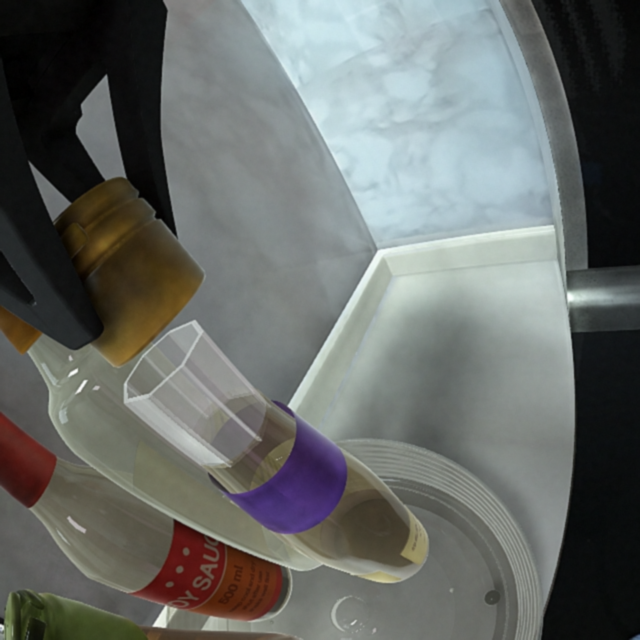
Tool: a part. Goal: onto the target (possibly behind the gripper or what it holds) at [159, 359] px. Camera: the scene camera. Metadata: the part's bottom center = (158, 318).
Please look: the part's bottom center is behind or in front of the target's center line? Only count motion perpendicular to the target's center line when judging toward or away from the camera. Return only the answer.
behind

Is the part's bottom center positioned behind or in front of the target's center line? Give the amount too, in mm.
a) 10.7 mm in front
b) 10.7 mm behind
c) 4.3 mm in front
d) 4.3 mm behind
d

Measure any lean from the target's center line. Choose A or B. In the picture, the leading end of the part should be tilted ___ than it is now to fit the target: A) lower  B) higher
A

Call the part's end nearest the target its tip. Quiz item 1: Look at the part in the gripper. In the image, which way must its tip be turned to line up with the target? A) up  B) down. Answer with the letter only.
B

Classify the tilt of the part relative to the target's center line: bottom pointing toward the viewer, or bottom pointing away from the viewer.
toward

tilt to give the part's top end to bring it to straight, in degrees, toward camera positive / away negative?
+5°

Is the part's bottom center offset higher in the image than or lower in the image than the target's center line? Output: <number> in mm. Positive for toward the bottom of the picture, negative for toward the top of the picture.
-6.7

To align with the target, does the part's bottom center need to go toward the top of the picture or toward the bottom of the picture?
down
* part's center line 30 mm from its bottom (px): (82, 231)
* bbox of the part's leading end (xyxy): [115, 273, 207, 368]
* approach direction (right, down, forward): [0.45, 0.73, 0.51]
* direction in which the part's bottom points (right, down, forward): [0.55, 0.70, 0.46]
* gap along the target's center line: 6.7 mm
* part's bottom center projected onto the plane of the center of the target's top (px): (174, 337)
